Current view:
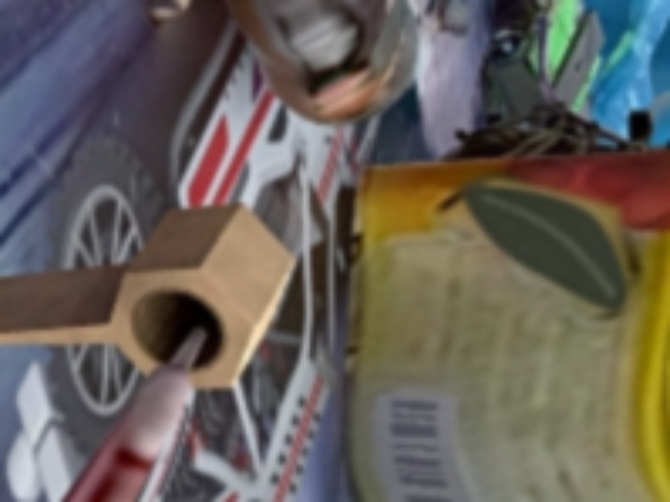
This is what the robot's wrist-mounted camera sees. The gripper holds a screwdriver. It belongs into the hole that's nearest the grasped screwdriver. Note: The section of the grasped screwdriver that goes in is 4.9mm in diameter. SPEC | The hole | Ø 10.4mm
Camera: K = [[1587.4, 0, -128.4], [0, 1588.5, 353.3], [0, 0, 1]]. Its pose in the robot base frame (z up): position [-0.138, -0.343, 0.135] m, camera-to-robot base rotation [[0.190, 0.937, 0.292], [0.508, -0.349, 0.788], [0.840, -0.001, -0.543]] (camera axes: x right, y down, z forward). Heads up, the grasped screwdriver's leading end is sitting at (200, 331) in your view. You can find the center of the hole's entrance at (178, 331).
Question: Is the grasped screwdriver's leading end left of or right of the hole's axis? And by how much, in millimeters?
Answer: 2.2 mm right

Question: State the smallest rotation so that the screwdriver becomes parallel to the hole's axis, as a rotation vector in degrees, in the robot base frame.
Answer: [1, 0, 0]

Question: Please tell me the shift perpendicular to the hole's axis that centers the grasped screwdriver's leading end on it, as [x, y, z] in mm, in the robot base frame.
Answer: [0.2, 0.0, -2.9]

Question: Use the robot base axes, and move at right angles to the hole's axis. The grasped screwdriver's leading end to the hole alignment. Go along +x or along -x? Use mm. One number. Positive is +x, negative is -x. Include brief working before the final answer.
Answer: Move right ≈ -2.2 mm, along [0.61, 0.11, 0.79]
Move farther from the camera ≈ 2.0 mm, along [0.77, 0.15, -0.62]
x: -2.2 × 0.61 + 2.0 × 0.77 = 0.2 mm
Final answer: 0.2

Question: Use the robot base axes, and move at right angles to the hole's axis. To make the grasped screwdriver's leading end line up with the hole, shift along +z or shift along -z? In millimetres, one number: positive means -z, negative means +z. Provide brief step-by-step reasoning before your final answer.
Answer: Move right ≈ -2.2 mm, along [0.61, 0.11, 0.79]
Move farther from the camera ≈ 2.0 mm, along [0.77, 0.15, -0.62]
z: -2.2 × 0.79 + 2.0 × -0.62 = -3.0 mm
Final answer: 3.0

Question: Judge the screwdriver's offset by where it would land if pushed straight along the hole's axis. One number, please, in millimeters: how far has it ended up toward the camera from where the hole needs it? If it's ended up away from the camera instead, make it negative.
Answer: +2.0 mm

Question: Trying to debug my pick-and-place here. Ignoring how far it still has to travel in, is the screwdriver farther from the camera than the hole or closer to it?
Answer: Closer

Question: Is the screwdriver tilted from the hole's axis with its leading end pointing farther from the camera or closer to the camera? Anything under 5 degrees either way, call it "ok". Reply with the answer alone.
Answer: ok

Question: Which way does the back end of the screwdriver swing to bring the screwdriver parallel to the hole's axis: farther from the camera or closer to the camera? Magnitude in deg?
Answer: 0 degrees

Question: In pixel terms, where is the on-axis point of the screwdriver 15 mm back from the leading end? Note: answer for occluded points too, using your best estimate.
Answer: (158, 402)

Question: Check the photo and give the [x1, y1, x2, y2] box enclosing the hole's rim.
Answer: [136, 291, 221, 369]

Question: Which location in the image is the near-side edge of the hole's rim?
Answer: (198, 299)

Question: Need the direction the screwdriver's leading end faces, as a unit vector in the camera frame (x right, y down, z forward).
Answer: [0.45, -0.52, 0.73]

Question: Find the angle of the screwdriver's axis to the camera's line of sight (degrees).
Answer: 36

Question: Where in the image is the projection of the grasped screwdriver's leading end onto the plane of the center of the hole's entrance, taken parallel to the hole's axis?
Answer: (201, 329)

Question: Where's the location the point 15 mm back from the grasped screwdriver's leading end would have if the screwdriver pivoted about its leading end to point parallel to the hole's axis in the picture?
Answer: (156, 401)

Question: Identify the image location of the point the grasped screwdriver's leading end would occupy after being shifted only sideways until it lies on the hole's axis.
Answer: (176, 333)
